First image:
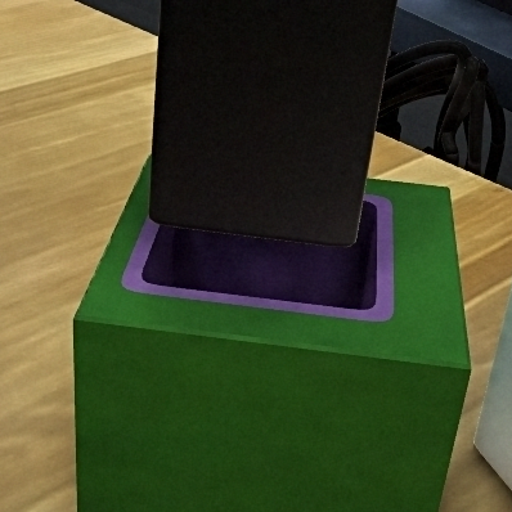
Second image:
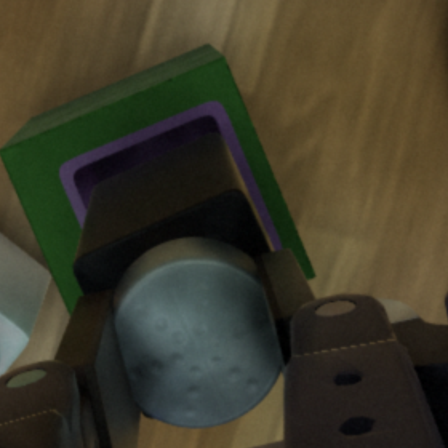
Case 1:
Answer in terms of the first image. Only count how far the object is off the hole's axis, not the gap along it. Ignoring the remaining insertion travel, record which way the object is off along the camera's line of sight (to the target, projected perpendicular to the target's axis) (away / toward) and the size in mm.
Away, 1 mm
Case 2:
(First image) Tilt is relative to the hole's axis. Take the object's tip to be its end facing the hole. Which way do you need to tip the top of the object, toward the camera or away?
toward
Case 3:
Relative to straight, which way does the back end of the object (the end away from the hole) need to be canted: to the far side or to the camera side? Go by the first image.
Camera side
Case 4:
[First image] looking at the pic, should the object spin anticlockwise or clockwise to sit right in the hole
clockwise
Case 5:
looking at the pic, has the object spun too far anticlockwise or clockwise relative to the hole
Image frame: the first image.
anticlockwise
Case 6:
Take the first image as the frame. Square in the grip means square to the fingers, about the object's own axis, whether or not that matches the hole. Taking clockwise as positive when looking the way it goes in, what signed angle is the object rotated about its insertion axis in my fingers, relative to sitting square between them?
-11°
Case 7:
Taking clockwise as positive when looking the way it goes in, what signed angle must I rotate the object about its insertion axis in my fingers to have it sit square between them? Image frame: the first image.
11°
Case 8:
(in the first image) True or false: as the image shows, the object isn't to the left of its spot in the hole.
False
